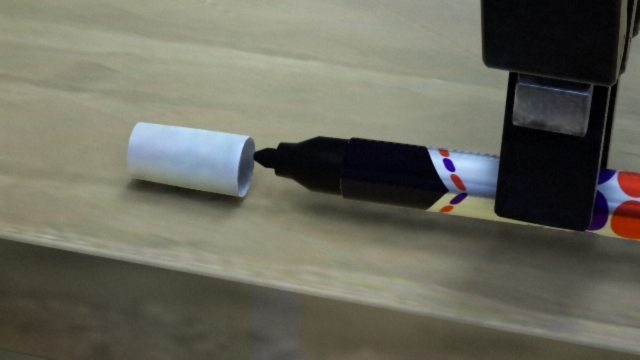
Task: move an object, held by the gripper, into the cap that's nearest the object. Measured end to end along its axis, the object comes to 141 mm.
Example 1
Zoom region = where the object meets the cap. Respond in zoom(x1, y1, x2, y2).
zoom(200, 60, 390, 250)
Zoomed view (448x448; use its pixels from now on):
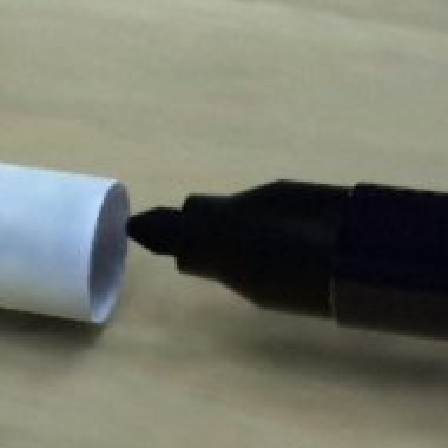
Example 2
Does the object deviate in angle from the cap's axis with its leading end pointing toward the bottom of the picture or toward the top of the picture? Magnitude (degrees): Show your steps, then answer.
Leading end at (125,225)
20 mm back along its center line: (318,251)
If it were straight, that would be at (319,255)
The difference has a component of 3.5 px toward the top of the picture
At about 10.13 px/mm, that's 3.5 / 10.13 = 0.3 mm
Its back end leans asin(0.3 / 20) = 1° that way, so its leading end points toward the bottom of the picture
Answer: 1° down
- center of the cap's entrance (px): (109,251)
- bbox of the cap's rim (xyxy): [88, 182, 129, 320]
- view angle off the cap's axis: 75°
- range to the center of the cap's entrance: 41.9 cm
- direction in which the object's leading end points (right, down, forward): [-0.96, -0.13, 0.23]
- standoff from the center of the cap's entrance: 0.9 mm
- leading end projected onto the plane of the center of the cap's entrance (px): (116,224)
